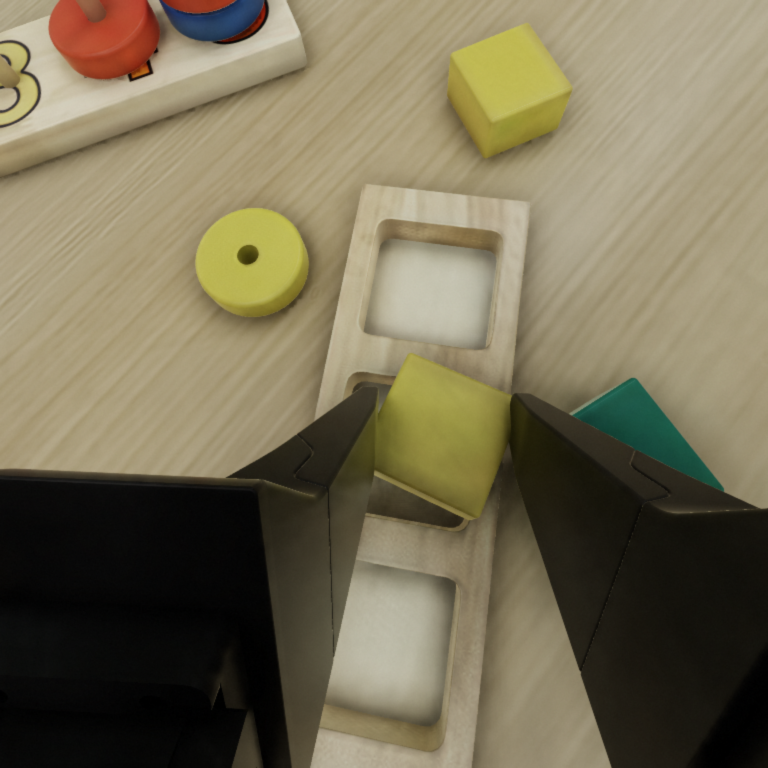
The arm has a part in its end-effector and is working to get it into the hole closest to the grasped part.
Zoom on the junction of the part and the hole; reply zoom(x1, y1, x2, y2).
zoom(270, 180, 640, 550)
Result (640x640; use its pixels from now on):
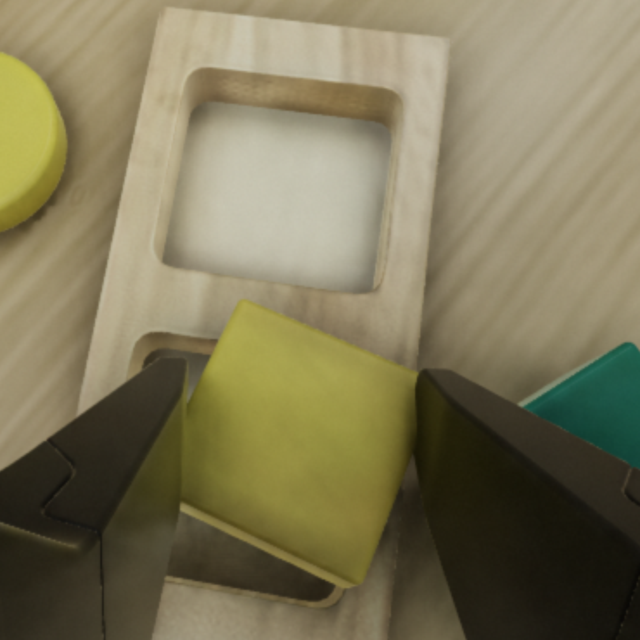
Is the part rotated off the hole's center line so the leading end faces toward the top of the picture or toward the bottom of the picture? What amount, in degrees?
Down, 6°
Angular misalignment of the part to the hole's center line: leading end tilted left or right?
Left
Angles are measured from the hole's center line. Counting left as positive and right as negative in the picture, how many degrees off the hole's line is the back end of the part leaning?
-3°
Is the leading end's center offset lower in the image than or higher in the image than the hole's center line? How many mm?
Higher, 1.7 mm
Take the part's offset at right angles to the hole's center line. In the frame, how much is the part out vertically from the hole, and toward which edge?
1.7 mm, toward the top edge
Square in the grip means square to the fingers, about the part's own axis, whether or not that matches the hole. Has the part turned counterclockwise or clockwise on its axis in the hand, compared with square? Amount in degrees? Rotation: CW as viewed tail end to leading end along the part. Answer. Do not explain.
Clockwise, 23°
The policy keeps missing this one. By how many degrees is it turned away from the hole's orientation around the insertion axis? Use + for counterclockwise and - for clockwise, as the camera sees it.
-15°
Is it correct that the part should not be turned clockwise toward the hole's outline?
Yes
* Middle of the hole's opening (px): (234, 463)
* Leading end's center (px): (289, 448)
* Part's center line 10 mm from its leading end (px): (296, 432)
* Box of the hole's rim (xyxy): [88, 327, 374, 614]
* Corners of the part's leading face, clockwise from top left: (237, 321), (421, 401), (347, 591), (150, 497)
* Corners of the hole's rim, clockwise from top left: (136, 327), (374, 363), (343, 614), (88, 567)
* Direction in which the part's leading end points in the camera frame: [0.00, 0.34, 0.94]
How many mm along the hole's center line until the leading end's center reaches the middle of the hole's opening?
Can't tell exactly when looking along the axis: probably 3 to 16 mm. A look from the side would settle it.
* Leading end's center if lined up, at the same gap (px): (233, 459)
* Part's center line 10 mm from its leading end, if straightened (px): (292, 439)
